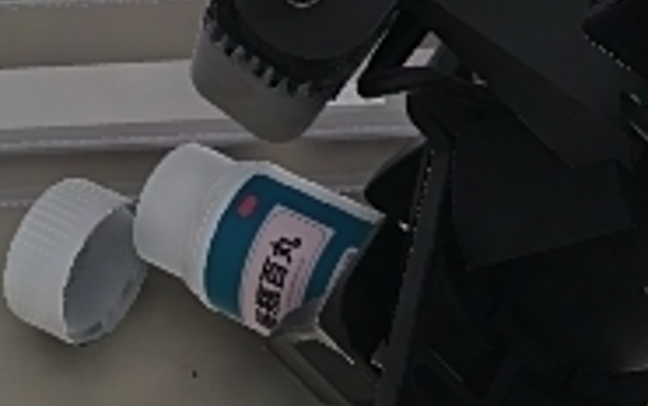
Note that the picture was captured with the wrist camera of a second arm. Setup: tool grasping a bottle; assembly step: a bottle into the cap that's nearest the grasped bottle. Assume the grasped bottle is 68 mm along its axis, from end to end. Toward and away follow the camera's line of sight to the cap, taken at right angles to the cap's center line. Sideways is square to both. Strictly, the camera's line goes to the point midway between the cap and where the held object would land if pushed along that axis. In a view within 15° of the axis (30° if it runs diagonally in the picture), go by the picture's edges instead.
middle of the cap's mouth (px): (108, 273)
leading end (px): (173, 201)
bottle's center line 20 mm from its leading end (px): (237, 233)
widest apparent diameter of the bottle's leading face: 127 px
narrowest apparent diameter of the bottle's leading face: 62 px
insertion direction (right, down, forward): [-0.84, -0.23, 0.49]
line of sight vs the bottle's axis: 60°
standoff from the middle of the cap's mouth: 3 mm
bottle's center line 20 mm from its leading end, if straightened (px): (239, 230)
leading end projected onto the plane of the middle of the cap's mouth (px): (163, 198)
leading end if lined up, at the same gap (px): (117, 277)

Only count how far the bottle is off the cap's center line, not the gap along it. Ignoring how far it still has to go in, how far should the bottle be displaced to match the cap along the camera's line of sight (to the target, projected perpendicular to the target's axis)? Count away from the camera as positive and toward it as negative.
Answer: -10 mm

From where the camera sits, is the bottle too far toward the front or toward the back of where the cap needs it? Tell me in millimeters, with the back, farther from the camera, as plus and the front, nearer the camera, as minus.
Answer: +10 mm

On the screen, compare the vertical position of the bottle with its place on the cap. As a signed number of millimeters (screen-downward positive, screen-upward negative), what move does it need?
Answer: +22 mm

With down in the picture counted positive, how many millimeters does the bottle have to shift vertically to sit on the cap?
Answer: 22 mm

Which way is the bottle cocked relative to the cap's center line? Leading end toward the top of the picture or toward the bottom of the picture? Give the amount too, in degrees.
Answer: up, 2°

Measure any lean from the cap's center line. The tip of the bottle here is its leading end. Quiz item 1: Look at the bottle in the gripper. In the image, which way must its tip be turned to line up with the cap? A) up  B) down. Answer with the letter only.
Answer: B
